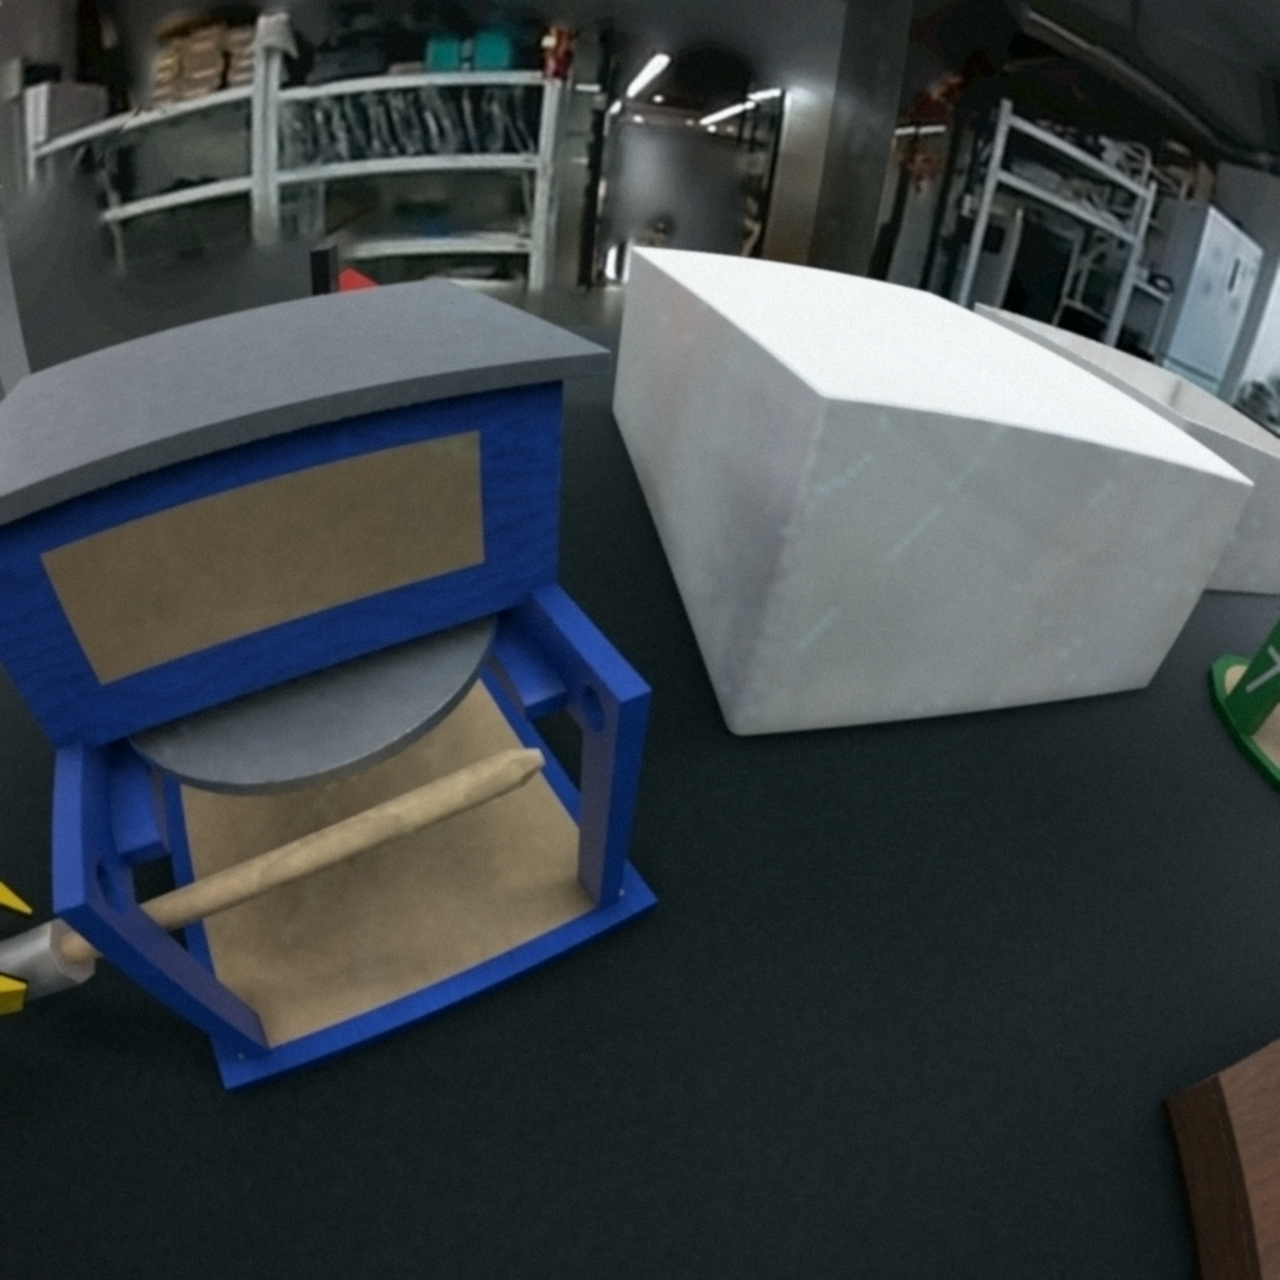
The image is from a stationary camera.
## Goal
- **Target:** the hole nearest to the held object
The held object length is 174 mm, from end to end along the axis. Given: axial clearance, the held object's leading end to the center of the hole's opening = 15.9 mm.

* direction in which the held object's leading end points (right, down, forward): [0.90, -0.40, 0.19]
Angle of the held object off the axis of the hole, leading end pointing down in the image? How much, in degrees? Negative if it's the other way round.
-2
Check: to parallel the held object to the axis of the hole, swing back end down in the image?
no
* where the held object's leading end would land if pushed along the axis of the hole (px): (606, 728)
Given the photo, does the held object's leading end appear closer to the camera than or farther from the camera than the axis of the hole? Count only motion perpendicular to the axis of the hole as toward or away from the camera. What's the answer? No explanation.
closer
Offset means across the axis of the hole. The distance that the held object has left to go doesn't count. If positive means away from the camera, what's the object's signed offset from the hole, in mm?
-3 mm
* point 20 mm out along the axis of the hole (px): (511, 739)
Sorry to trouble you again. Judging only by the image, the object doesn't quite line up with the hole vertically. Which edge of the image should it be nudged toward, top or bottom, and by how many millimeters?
Top, 6 mm
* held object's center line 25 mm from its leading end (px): (435, 802)
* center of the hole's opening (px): (591, 706)
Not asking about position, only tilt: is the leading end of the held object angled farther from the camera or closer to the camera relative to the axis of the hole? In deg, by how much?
17 degrees closer
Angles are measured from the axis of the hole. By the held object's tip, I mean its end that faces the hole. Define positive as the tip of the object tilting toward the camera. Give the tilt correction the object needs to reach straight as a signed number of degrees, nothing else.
-17
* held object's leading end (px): (542, 755)
